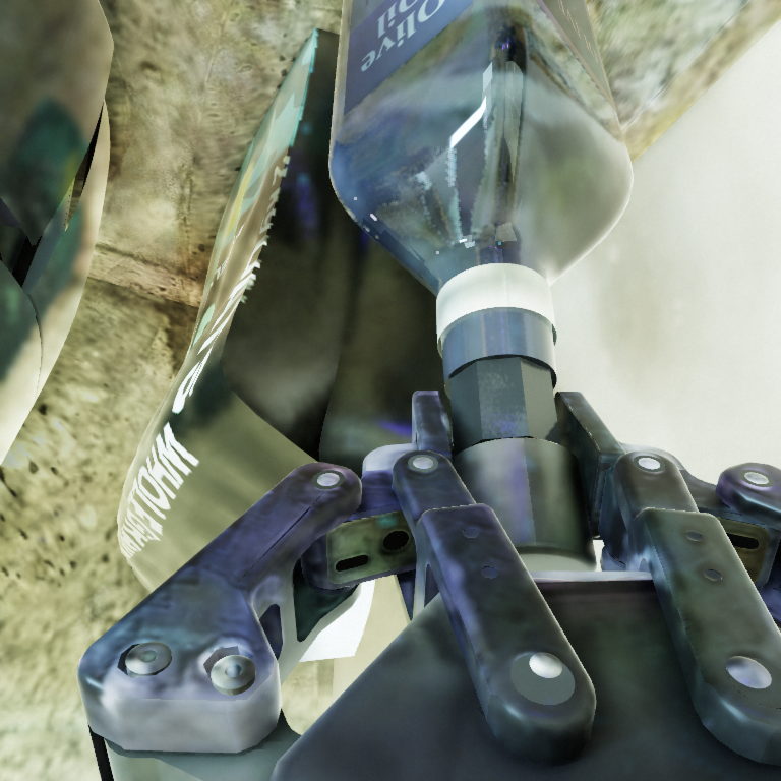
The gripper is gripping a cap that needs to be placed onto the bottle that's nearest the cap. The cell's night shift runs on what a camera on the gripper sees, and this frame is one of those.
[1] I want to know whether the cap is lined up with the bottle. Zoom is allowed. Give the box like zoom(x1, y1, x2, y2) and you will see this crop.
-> zoom(410, 410, 620, 620)
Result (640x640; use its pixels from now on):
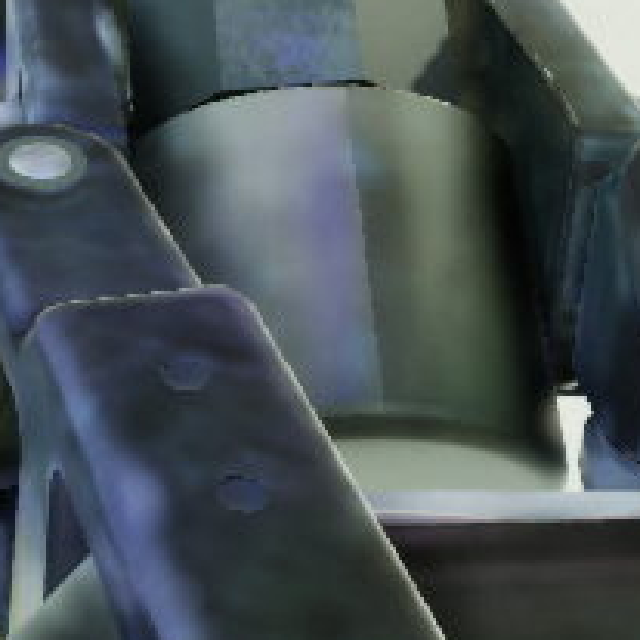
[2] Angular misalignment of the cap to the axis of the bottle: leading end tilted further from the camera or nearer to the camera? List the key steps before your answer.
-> If it were straight, the cap would be seen about 67° from end-on
It's seen about 62° from end-on
Its rear end leans 67 - 62 = 5° nearer to the camera, so its leading end points further from the camera
Final answer: Further
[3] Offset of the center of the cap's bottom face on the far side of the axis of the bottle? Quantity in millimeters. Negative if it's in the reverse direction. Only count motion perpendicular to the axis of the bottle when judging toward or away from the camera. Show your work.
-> Leading end at [303, 189], bottle at [297, 154]
Gap along the axis ≈ 2.9 mm
Pushed straight on, it lands at [300, 156]
Its miss has a component of 1.8 px further from the camera
Scale that way ≈ 5.22 px/mm
Offset = 1.8 / 5.22 = 0.3 mm
Final answer: 0.3
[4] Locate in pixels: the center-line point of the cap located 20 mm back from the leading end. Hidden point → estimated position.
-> [331, 434]
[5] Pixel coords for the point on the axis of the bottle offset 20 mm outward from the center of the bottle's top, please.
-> [321, 402]
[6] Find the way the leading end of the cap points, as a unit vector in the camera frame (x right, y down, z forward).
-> [0.01, -0.81, 0.58]
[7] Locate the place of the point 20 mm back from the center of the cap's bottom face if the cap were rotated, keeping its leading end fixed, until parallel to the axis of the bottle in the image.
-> [328, 441]
